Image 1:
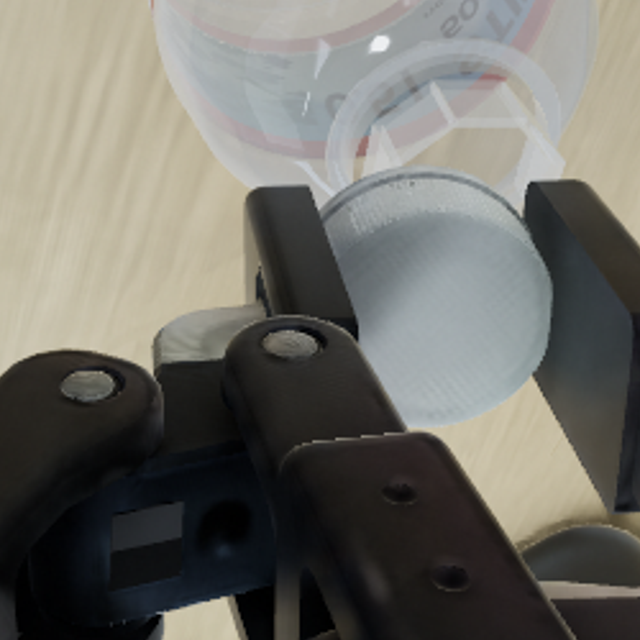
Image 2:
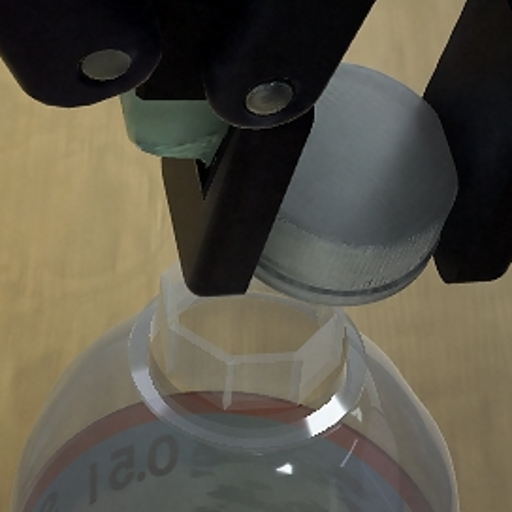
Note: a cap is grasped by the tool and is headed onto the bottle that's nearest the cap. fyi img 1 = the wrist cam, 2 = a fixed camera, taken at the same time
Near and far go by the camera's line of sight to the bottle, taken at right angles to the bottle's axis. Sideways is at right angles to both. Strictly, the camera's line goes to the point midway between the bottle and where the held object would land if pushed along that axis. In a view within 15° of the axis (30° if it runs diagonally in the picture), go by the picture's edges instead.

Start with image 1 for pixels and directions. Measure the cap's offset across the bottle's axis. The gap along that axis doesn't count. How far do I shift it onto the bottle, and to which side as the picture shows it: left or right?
10.7 mm to the right
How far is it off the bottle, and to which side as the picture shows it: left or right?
10.7 mm to the left
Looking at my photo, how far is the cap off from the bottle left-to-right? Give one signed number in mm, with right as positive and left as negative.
-10.7 mm
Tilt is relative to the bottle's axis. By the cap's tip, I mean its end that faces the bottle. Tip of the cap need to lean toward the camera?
Yes
